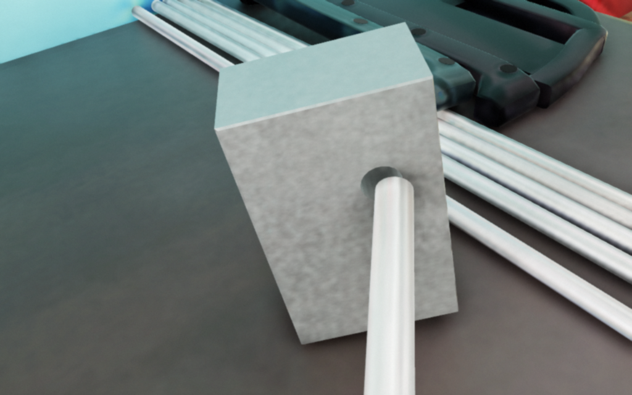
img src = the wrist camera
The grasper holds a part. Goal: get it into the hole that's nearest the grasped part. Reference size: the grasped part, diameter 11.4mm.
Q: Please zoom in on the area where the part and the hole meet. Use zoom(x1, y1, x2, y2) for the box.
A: zoom(300, 140, 460, 300)
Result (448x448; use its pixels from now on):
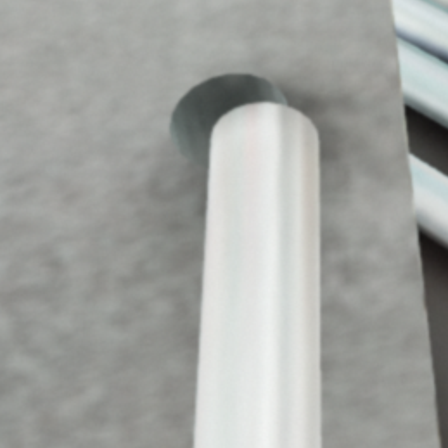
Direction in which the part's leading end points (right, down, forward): [0.11, -0.73, 0.68]
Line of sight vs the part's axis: 46°
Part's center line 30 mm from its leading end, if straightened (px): [325, 338]
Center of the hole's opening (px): [229, 122]
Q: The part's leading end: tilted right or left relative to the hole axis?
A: Right
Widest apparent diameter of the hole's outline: 121 px
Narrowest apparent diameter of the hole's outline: 93 px
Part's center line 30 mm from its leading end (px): [258, 366]
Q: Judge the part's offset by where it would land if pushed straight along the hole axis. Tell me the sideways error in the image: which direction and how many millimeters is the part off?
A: Right, 3 mm
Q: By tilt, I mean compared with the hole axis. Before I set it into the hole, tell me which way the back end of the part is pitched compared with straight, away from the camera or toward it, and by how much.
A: Away from the camera by 4°
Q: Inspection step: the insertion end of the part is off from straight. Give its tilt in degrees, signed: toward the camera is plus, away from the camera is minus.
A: 4°
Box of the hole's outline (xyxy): [169, 73, 288, 168]
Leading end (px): [264, 140]
